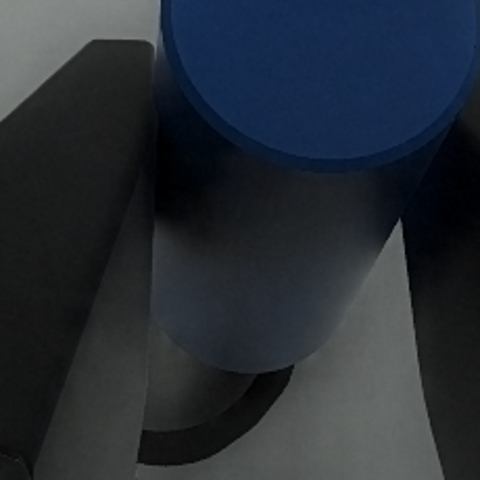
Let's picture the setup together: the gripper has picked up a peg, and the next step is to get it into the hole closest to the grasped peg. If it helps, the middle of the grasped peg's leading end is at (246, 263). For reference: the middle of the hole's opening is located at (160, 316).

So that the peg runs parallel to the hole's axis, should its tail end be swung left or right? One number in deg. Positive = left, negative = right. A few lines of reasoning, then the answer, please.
Bottom at (246, 263)
30 mm back along its center line: (283, 136)
If it were straight, that would be at (277, 152)
The difference has a component of 7.0 px right
At about 16.85 px/mm, that's 7.0 / 16.85 = 0.4 mm
Its tail end leans asin(0.4 / 30) = 1° that way, so its bottom points left
Final answer: 1

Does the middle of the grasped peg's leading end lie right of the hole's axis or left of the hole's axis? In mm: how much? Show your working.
Bottom at (246, 263), hole at (160, 316)
Gap along the axis ≈ 7.5 mm
Pushed straight in, it lands at (240, 284)
Its miss has a component of 80.8 px right
Scale that way ≈ 12.82 px/mm
Offset = 80.8 / 12.82 = 6.3 mm
Final answer: Right, 6.3 mm

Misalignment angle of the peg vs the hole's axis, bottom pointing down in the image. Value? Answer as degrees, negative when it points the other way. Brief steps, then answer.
Bottom at (246, 263)
30 mm back along its center line: (283, 136)
If it were straight, that would be at (277, 152)
The difference has a component of 16.4 px up in the image
At about 16.43 px/mm, that's 16.4 / 16.43 = 1.0 mm
Its tail end leans asin(1.0 / 30) = 2° that way, so its bottom points down in the image
Final answer: 2

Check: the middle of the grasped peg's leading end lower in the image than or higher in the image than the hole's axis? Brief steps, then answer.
Bottom at (246, 263), hole at (160, 316)
Gap along the axis ≈ 7.5 mm
Pushed straight in, it lands at (240, 284)
Its miss has a component of 31.9 px up in the image
Scale that way ≈ 12.99 px/mm
Offset = 31.9 / 12.99 = 2.5 mm
Final answer: Higher

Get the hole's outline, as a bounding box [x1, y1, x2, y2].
[50, 208, 269, 430]

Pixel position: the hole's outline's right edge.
(271, 316)

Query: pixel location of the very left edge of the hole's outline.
(49, 316)

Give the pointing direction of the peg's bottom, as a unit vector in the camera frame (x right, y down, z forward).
[0.00, 0.46, 0.89]

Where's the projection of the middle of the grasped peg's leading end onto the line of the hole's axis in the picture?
(162, 296)
